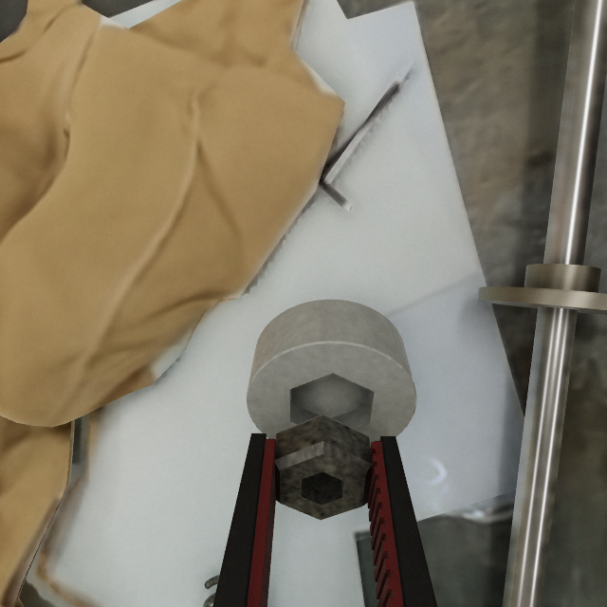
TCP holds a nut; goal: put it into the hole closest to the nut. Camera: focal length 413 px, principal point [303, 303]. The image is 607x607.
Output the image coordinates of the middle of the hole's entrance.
[330, 407]
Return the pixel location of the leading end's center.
[321, 450]
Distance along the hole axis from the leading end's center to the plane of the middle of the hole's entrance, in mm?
19.1 mm
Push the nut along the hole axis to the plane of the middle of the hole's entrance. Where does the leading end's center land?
[321, 406]
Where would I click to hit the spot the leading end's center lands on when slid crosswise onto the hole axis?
[332, 450]
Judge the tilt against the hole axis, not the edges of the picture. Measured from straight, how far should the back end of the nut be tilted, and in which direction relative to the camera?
7°, away from the camera
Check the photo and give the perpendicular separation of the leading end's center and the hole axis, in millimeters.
3.6 mm
